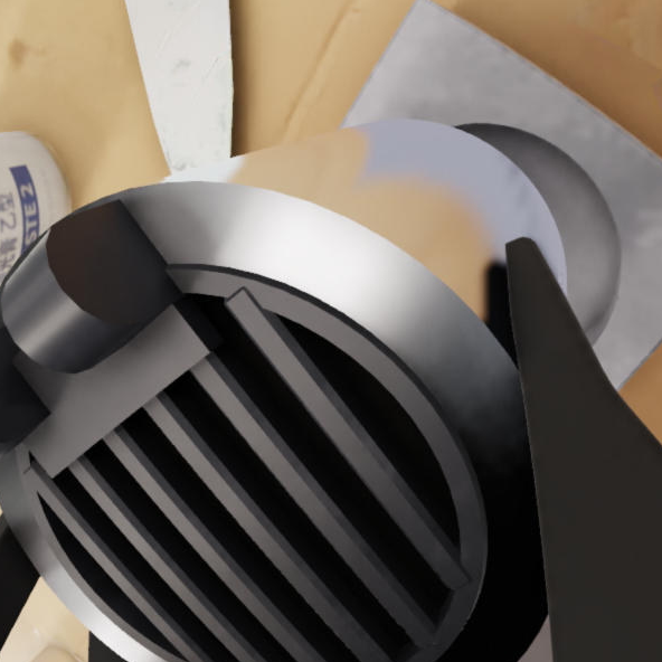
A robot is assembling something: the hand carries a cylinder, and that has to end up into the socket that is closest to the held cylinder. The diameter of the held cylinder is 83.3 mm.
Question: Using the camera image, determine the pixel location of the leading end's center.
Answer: [405, 280]
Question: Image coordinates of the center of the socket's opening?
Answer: [481, 263]
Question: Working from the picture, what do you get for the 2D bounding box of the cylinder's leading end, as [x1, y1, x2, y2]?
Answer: [256, 120, 566, 423]
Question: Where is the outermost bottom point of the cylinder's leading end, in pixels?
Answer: [399, 421]
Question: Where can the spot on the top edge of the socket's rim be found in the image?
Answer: [489, 123]
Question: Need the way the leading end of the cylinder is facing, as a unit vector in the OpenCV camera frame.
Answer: [0.31, -0.42, 0.85]
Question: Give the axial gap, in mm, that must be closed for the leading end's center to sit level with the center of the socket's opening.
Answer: 35 mm
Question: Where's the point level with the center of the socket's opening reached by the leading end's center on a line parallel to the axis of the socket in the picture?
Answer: [438, 252]
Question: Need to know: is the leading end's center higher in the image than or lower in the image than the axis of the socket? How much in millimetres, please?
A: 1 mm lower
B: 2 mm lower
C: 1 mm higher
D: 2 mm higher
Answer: D
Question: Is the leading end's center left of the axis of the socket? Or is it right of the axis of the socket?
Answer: left
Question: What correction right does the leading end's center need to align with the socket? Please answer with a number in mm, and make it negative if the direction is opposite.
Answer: 14
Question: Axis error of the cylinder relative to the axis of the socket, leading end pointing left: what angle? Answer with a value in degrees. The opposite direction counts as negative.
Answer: 5
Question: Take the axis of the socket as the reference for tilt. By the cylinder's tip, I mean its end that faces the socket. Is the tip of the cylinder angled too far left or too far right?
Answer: Too far left
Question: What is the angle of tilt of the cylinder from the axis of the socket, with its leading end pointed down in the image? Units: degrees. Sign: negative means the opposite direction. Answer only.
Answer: -1
